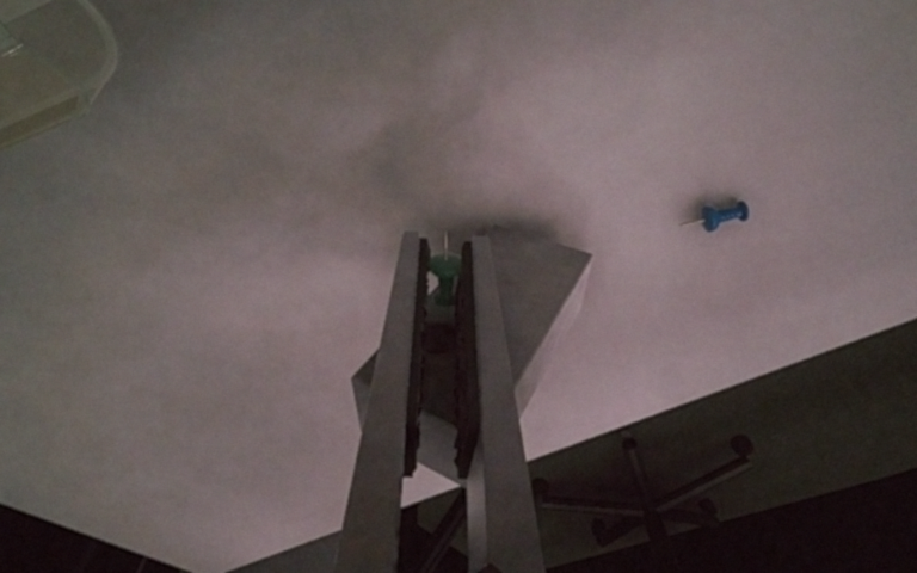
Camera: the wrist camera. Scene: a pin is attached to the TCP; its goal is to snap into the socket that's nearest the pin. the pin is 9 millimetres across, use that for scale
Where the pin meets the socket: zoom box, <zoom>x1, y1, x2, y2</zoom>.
<zoom>340, 220, 510, 390</zoom>
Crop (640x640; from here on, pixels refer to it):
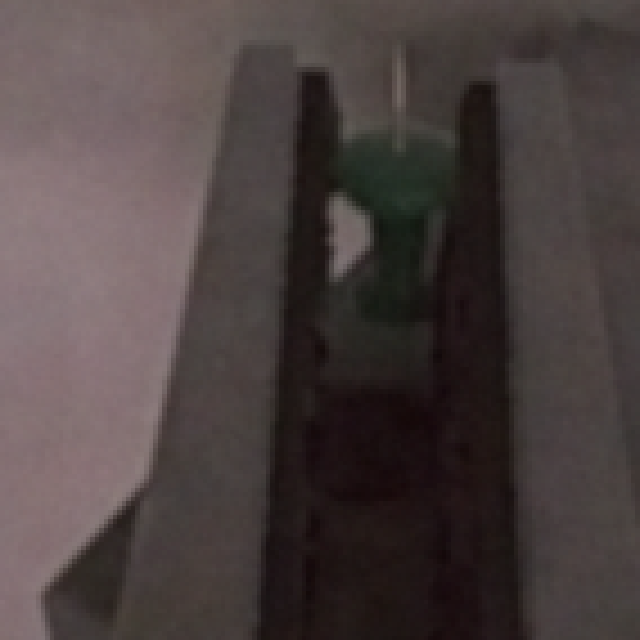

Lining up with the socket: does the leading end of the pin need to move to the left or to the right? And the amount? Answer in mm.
2 mm left

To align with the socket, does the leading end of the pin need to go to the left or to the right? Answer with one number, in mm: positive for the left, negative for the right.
2

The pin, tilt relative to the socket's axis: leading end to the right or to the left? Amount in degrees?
0.1° right

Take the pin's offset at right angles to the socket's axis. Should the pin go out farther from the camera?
No

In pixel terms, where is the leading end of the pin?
[398, 298]

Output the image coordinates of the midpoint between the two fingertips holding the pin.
[386, 192]

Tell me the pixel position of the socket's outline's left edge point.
[291, 439]

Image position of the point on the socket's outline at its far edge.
[367, 386]

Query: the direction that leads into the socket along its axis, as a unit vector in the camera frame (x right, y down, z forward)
[-0.02, 0.77, 0.64]

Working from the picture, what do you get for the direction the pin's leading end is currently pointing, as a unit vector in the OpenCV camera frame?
[-0.02, 0.78, 0.63]

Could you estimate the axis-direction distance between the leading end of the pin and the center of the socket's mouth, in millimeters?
5

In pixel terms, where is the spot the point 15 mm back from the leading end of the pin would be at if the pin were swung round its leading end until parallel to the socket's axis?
[398, 129]

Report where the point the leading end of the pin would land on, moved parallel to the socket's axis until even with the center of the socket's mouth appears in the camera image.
[398, 346]
